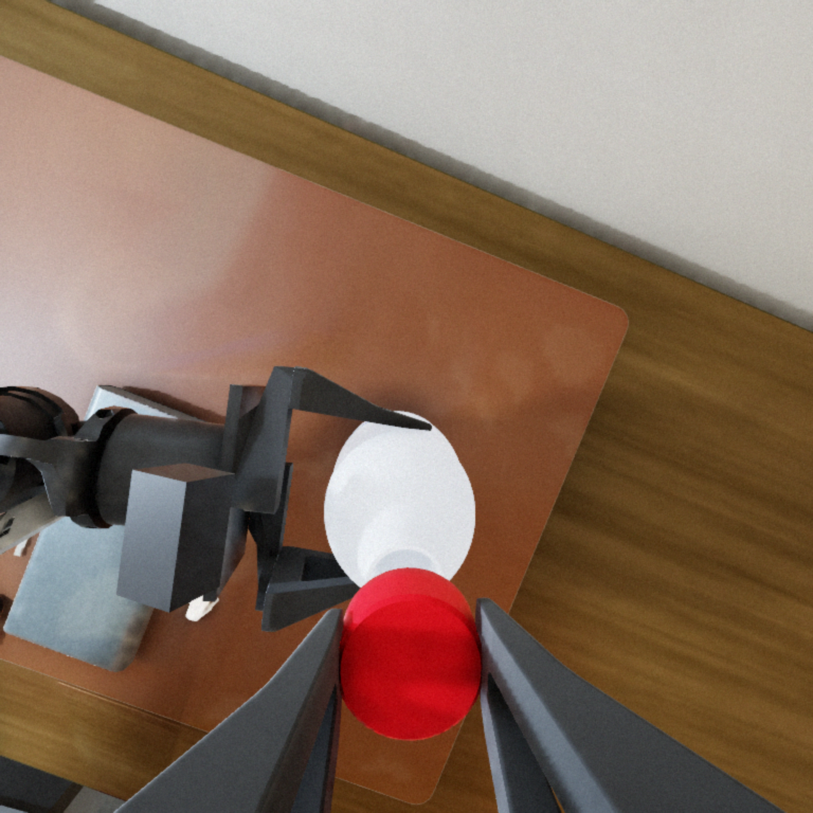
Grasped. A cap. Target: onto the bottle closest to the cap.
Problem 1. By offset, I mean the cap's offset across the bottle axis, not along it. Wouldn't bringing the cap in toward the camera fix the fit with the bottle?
No

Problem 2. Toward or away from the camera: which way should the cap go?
Away from the camera
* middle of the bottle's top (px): [405, 584]
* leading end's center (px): [408, 632]
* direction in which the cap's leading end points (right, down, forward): [-0.03, -0.03, 1.00]
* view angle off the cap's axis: 27°
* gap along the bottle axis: 3.54 cm
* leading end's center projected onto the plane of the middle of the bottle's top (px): [404, 574]
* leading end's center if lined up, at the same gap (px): [409, 645]
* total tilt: 0°
